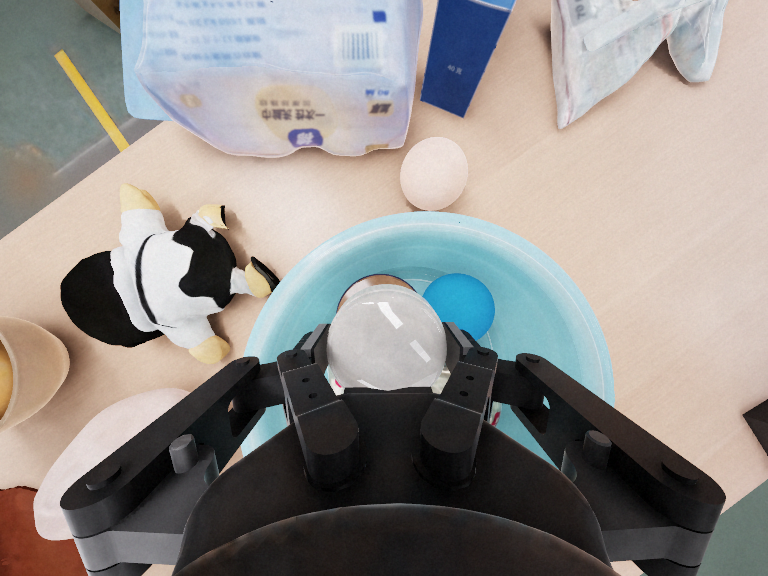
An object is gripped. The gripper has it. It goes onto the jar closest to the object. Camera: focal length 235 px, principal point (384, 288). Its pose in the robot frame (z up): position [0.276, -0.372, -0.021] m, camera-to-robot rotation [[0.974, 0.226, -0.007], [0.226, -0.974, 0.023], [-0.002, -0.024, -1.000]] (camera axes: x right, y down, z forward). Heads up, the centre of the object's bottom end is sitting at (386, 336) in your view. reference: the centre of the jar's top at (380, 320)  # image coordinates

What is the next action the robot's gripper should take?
Tilt the object's tail end 13.3 degrees up in the image, pivoting on its leading end. Shift the object 4.2 mm left and 9.1 mm up in the image. Then push it straight on.

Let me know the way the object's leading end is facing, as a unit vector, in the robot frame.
[-0.06, 0.22, -0.97]

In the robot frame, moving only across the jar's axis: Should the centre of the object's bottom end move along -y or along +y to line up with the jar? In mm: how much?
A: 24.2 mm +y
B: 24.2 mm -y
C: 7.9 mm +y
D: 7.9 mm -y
C

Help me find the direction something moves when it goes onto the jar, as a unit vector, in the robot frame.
[0.00, 0.00, -1.00]
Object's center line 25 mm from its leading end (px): (386, 355)
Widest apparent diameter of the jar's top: 89 px
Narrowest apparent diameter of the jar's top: 87 px
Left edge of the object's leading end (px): (332, 336)
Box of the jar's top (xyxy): [336, 276, 424, 364]
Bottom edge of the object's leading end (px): (386, 385)
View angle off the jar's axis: 6.6 degrees
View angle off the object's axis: 23.7 degrees
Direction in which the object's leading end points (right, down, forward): [0.00, -0.21, 0.98]
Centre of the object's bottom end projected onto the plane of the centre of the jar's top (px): (386, 333)
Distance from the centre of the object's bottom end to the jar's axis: 10.0 mm
